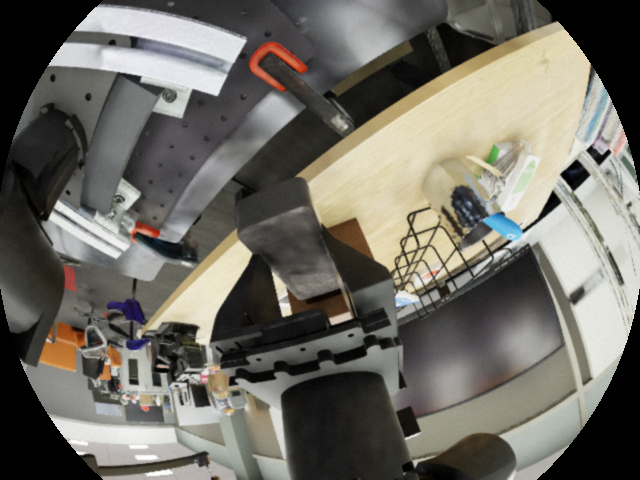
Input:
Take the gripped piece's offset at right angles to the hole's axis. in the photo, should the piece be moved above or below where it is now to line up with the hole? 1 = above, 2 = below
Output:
2

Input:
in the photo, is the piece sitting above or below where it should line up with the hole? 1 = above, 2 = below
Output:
1

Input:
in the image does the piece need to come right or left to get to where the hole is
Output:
right

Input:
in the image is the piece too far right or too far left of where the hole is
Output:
too far left

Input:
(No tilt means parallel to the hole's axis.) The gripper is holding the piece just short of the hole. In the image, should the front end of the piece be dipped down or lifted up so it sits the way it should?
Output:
up

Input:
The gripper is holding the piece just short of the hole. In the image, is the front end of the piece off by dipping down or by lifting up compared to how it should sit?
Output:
down
